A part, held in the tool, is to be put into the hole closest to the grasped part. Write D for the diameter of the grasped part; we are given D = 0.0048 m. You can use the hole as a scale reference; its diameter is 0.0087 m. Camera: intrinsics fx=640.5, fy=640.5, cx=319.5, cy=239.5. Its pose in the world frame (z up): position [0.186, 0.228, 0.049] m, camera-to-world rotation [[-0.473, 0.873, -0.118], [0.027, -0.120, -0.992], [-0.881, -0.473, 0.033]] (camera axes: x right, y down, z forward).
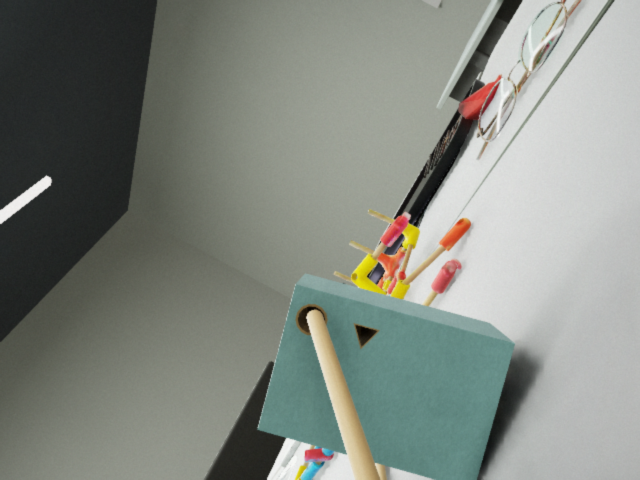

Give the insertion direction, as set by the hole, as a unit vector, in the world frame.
[-0.18, -0.98, 0.00]
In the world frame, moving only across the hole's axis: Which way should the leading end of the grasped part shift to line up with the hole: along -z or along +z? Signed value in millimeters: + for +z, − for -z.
0
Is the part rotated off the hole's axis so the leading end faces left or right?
left
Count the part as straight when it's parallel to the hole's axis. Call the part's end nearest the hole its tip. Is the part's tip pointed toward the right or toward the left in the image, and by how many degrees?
Toward the left, 12°
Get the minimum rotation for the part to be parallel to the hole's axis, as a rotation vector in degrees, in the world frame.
[19, -4, 11]
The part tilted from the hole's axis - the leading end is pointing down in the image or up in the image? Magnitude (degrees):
up, 18°
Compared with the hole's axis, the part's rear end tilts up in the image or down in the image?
down
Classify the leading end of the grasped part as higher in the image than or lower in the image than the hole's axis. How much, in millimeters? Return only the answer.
higher, 4 mm
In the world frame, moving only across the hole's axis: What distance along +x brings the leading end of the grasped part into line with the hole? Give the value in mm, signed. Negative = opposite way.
4
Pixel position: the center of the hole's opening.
(311, 319)
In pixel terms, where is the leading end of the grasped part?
(314, 316)
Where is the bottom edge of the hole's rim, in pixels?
(311, 333)
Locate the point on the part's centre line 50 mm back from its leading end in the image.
(348, 421)
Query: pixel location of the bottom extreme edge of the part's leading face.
(313, 323)
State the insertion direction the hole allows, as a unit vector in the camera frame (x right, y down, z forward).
[0.06, -0.04, 1.00]
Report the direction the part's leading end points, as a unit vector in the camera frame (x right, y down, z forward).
[-0.16, -0.35, 0.92]
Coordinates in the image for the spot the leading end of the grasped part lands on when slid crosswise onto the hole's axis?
(307, 328)
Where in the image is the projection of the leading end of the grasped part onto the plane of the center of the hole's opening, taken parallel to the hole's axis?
(317, 308)
